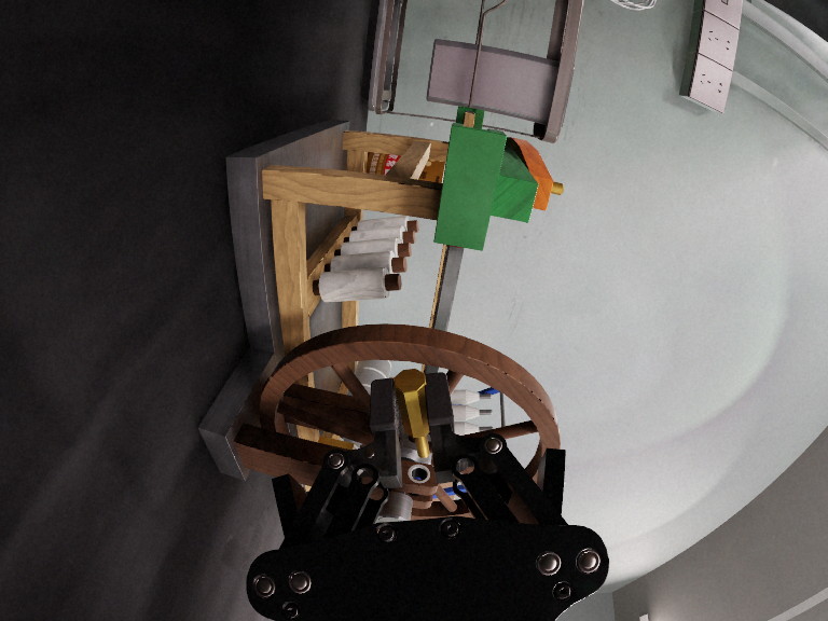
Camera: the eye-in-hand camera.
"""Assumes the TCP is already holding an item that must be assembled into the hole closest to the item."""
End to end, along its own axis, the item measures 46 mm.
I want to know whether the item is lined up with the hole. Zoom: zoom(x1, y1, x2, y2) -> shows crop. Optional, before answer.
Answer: zoom(360, 400, 470, 510)
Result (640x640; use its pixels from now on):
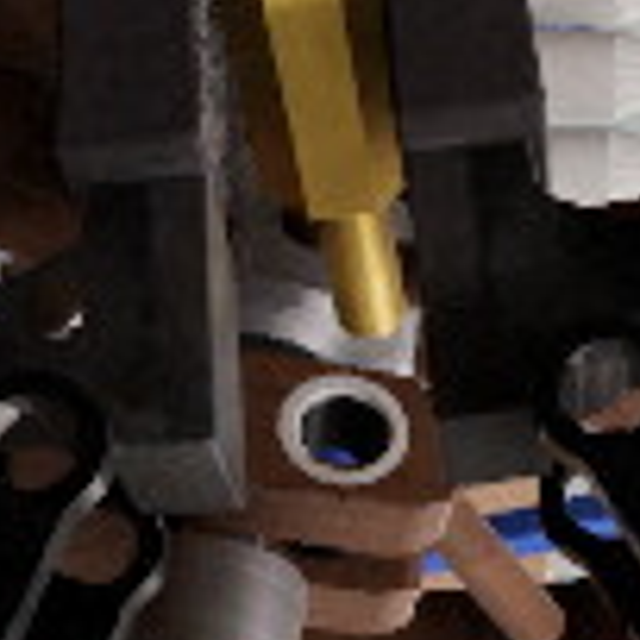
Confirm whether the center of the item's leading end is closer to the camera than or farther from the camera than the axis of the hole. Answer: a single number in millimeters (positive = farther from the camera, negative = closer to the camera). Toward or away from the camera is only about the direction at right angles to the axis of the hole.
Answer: +7.6
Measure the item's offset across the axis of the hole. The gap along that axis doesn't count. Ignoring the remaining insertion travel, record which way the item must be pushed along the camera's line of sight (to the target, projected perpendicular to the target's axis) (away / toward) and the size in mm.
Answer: Toward, 7.6 mm
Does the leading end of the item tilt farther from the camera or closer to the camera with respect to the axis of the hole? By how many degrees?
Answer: 5° farther
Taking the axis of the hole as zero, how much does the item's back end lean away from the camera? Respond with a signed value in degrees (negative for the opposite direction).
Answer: -5
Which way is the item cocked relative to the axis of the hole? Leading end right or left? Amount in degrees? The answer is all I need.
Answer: 11° right
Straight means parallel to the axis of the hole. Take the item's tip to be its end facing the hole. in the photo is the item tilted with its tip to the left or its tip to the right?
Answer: right
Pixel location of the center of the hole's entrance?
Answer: (343, 429)
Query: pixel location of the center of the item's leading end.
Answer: (370, 314)
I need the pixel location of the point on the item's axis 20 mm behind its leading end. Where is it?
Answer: (340, 154)
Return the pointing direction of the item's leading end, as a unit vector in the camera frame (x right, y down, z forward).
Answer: [0.12, 0.79, 0.60]
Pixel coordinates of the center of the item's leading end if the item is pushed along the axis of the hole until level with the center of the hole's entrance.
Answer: (365, 342)
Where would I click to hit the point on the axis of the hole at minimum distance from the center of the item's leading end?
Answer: (349, 402)
